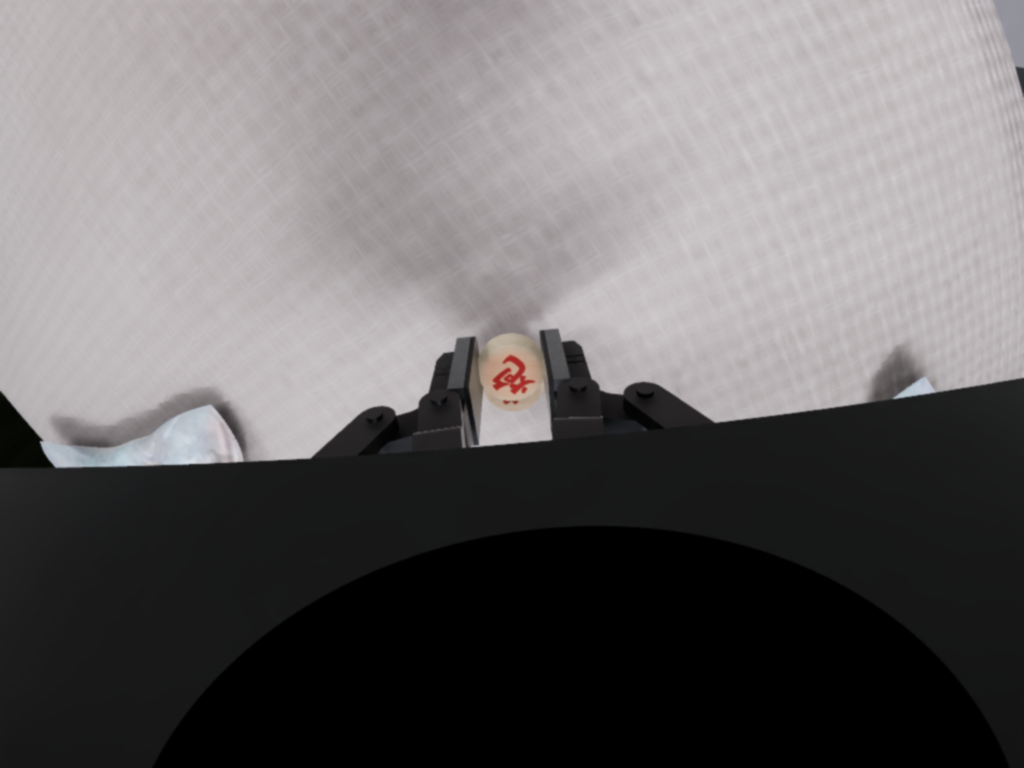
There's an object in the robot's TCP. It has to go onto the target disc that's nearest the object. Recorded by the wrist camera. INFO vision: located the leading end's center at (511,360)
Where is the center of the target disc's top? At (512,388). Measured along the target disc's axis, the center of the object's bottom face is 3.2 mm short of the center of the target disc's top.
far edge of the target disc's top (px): (510,412)
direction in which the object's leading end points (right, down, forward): [-0.02, -0.53, 0.85]
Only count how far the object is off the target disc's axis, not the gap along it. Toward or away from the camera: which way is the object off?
Toward the camera
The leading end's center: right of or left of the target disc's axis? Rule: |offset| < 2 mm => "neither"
neither
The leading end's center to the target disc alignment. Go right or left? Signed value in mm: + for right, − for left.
1.5
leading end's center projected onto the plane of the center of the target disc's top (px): (511,355)
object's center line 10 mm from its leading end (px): (511,373)
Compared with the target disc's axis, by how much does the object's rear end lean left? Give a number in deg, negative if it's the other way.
-4
